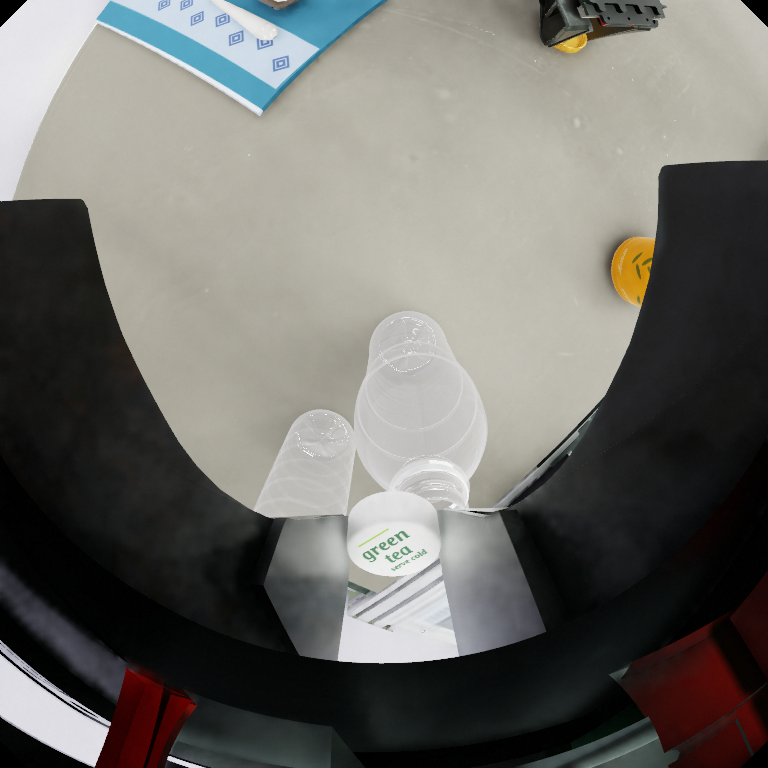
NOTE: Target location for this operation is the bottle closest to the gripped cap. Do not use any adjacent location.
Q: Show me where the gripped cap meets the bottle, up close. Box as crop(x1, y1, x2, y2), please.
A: crop(250, 340, 510, 600)
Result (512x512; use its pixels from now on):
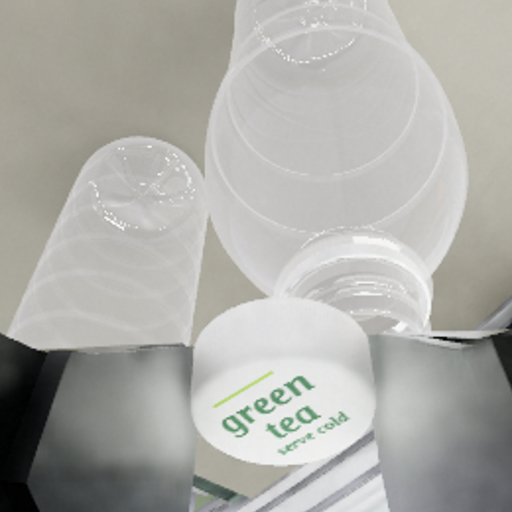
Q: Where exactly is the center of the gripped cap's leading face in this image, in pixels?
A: [281, 361]
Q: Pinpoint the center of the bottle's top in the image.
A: [361, 358]
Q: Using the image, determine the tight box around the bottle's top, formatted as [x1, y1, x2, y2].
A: [294, 309, 428, 402]
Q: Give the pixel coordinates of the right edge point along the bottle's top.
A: [429, 351]
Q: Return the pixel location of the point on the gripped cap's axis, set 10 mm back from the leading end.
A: [283, 405]
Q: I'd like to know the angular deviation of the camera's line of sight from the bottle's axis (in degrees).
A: 46°
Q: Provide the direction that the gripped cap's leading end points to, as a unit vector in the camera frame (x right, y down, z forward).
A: [-0.01, -0.42, 0.91]
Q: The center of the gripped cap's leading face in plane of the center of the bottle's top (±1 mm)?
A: No
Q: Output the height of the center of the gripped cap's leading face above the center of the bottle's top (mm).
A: 5 mm
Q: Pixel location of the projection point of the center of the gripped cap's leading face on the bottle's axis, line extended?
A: [363, 379]
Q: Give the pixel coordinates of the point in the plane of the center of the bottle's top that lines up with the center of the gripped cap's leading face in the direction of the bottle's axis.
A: [281, 341]
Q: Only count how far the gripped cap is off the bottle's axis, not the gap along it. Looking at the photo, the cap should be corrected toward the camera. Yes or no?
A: No
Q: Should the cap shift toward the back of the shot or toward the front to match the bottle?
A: Toward the back
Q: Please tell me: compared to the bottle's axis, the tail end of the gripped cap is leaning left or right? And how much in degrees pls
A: Right, 1°
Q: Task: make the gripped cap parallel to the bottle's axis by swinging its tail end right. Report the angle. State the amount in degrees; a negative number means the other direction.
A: -1
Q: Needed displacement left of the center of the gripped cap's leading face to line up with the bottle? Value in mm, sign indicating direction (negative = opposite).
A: -14
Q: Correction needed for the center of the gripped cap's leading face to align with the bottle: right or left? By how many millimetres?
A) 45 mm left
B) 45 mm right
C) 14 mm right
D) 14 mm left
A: C
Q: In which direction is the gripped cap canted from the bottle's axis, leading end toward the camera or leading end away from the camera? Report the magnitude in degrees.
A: Toward, 2°
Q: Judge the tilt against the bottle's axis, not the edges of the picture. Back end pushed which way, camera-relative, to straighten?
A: Toward the camera.
